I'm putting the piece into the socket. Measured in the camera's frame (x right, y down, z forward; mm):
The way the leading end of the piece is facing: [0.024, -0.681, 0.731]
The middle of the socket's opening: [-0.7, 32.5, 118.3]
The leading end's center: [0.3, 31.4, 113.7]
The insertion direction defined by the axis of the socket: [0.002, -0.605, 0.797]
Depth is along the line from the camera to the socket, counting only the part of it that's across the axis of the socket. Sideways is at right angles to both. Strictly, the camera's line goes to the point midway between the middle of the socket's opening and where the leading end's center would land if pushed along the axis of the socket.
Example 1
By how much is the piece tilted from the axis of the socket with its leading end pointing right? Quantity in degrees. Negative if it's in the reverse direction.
+1
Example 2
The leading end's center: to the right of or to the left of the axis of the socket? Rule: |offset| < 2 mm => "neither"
neither
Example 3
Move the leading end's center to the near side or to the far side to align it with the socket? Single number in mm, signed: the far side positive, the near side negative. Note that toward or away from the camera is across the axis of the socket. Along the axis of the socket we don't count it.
+4
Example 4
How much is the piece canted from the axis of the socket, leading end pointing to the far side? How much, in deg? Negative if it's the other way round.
-6
